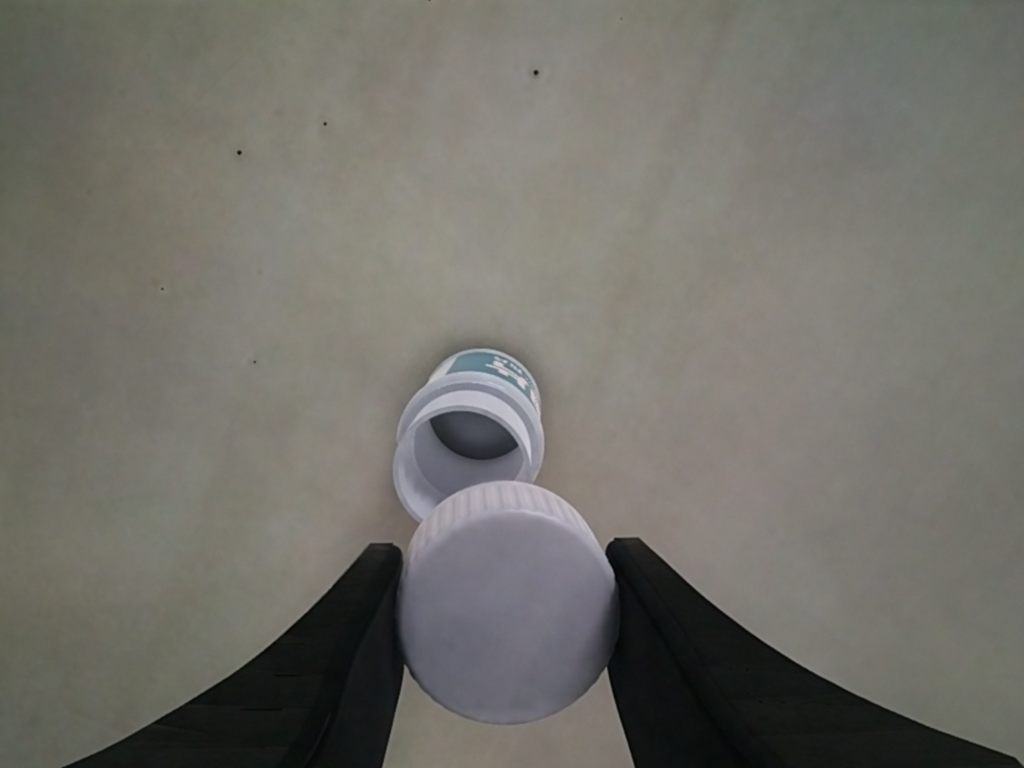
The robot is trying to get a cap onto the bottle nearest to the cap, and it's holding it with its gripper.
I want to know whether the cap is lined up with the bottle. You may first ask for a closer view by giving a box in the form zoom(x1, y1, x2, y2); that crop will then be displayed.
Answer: zoom(330, 360, 720, 750)
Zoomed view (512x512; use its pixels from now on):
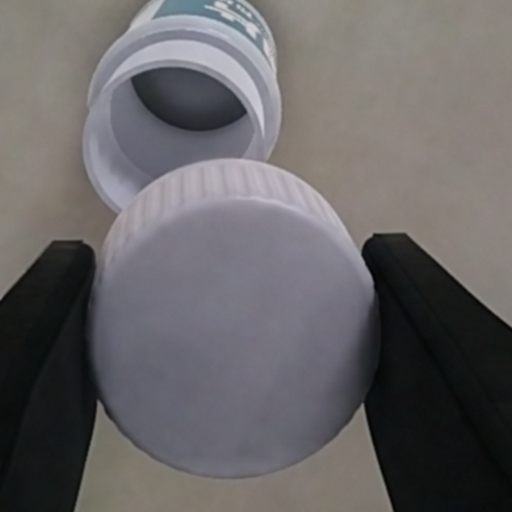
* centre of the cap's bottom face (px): (226, 284)
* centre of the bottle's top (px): (173, 148)
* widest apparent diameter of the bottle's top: 183 px
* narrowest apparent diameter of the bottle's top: 173 px
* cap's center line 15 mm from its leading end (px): (234, 330)
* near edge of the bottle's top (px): (188, 60)
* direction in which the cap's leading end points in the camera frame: [-0.07, -0.08, 0.99]
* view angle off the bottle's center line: 19°
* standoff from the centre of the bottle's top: 30.1 mm
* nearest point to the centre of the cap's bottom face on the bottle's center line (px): (152, 218)
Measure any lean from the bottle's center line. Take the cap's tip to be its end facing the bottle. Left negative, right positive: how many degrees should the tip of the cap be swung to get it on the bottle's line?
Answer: 4°
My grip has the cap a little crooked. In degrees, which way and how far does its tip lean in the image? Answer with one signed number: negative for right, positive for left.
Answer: 4°
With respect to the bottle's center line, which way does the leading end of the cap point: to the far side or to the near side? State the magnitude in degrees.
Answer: far side, 7°
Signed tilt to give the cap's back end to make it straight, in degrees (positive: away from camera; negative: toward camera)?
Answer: +7°
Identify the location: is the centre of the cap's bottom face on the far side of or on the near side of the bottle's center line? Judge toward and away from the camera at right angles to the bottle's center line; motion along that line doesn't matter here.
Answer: far side
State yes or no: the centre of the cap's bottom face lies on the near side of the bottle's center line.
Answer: no
